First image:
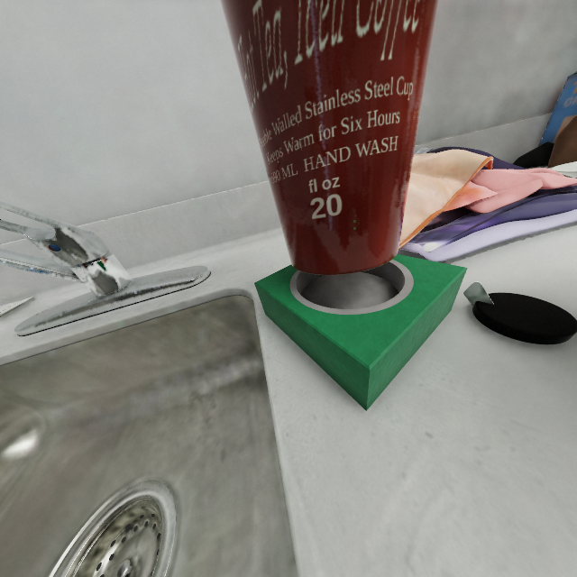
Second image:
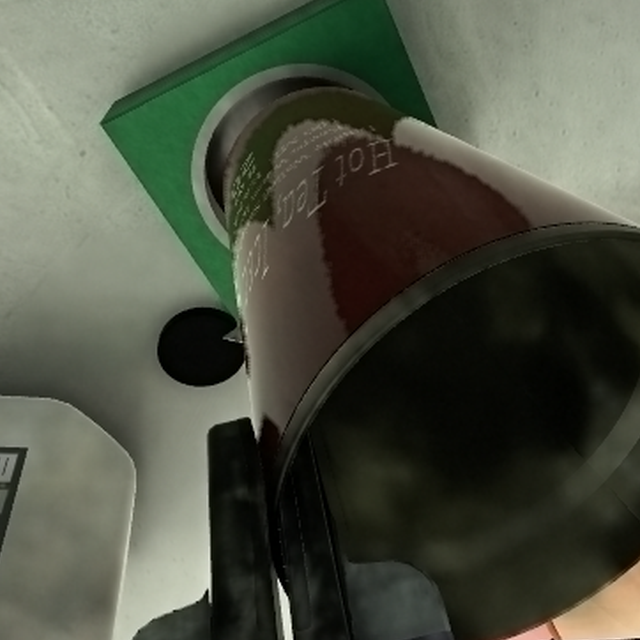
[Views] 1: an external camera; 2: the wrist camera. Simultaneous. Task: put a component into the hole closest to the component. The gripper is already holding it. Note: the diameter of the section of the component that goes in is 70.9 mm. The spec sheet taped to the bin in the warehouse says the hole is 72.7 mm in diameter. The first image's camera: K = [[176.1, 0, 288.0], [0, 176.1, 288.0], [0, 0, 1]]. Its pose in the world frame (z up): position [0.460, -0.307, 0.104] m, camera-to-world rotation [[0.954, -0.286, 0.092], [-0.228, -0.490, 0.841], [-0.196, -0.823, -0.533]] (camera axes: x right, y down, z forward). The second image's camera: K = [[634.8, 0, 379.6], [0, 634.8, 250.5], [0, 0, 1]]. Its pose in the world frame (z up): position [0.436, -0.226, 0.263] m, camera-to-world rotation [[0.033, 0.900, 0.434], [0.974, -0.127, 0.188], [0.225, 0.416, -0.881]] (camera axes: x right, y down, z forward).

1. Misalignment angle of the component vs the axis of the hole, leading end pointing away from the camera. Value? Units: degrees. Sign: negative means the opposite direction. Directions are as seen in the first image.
-6
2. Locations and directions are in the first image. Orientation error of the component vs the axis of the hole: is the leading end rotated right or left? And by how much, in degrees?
Right, 1°
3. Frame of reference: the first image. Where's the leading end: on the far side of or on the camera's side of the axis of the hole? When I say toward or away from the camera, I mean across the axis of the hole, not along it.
Far side
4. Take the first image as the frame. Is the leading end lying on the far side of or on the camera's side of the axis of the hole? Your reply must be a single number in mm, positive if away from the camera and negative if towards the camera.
+3
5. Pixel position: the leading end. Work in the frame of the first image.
x=339, y=255
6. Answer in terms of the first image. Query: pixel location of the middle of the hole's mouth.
x=345, y=276
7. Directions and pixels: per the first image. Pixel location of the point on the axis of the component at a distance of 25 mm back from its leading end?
x=337, y=217
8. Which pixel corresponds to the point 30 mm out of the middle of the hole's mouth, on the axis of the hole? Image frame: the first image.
x=344, y=235
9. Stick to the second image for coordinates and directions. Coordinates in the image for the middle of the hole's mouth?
x=305, y=176
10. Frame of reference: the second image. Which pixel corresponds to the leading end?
x=322, y=184
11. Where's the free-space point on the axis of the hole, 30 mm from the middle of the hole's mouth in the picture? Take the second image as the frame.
x=316, y=204
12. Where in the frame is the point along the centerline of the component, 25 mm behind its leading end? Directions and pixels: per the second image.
x=341, y=210
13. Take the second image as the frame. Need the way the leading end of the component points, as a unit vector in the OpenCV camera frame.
[-0.32, -0.42, 0.85]
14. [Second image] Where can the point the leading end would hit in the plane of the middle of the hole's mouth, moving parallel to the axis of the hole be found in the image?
x=316, y=171
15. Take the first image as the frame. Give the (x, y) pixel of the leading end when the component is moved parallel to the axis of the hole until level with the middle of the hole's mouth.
x=340, y=274
